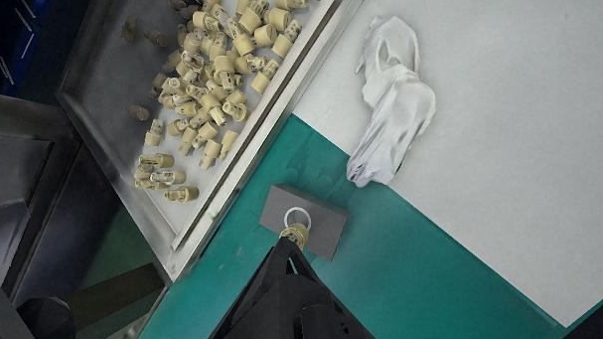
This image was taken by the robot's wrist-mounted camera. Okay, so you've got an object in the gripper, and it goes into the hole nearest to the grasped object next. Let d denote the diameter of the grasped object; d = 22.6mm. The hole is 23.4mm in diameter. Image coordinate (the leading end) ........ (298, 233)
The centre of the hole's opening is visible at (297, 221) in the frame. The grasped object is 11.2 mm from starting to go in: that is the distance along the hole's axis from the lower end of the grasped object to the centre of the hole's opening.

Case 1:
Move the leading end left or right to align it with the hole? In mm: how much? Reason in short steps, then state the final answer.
Leading end at (298, 233), hole at (297, 221)
Gap along the axis ≈ 11.2 mm
Pushed straight in, it lands at (302, 230)
Its miss has a component of 4.9 px right
Scale that way ≈ 0.96 px/mm
Offset = 4.9 / 0.96 = 5.1 mm
=> 5.1 mm left
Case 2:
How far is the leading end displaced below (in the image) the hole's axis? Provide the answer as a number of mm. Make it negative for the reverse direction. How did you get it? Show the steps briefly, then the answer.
Leading end at (298, 233), hole at (297, 221)
Gap along the axis ≈ 11.2 mm
Pushed straight in, it lands at (302, 230)
Its miss has a component of 8.2 px toward the bottom of the picture
Scale that way ≈ 1.03 px/mm
Offset = 8.2 / 1.03 = 8.0 mm
=> +8.0
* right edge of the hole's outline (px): (308, 222)
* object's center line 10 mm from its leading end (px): (294, 237)
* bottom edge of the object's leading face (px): (298, 244)
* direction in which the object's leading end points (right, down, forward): [0.31, 0.00, 0.95]
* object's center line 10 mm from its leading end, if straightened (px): (294, 236)
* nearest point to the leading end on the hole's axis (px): (293, 224)
